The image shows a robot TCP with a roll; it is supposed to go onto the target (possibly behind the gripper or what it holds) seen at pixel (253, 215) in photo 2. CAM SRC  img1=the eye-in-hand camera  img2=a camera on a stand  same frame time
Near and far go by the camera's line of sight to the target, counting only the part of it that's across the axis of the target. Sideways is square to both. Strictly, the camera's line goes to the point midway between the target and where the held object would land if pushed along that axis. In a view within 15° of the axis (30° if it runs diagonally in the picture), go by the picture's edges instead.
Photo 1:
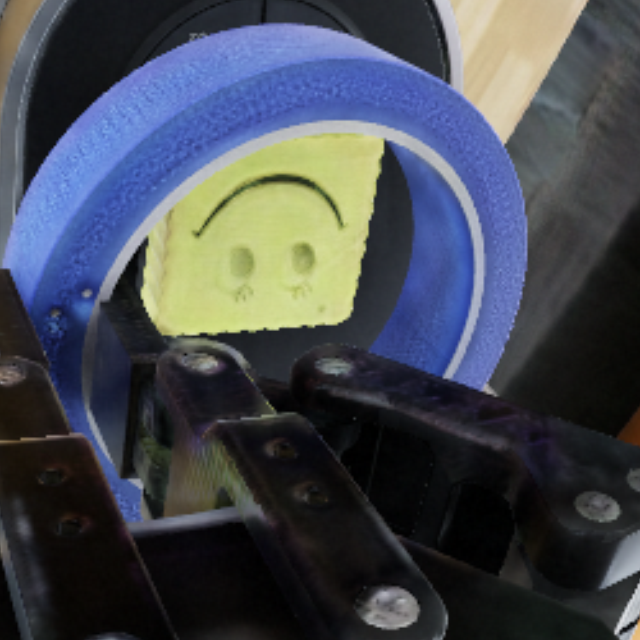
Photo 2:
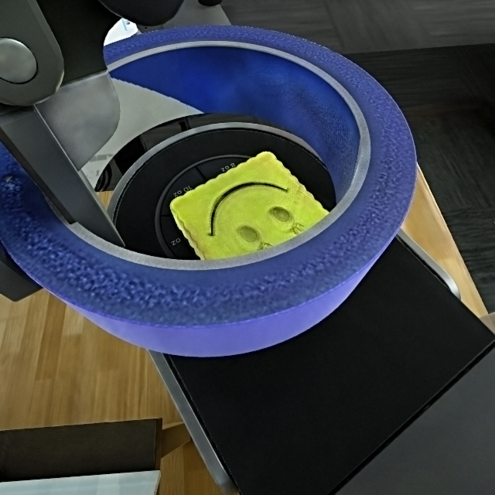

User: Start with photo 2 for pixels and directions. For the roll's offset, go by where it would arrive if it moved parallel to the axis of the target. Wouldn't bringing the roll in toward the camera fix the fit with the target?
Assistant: No

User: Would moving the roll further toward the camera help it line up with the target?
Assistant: No

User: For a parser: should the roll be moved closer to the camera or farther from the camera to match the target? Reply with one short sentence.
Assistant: It should be moved farther from the camera.

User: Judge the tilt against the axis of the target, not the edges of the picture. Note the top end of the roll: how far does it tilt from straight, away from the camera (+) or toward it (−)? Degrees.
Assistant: 4°

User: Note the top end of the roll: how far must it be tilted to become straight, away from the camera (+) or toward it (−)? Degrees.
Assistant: -4°

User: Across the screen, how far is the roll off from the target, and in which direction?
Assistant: 13 mm to the left

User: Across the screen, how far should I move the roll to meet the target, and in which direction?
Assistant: 13 mm to the right
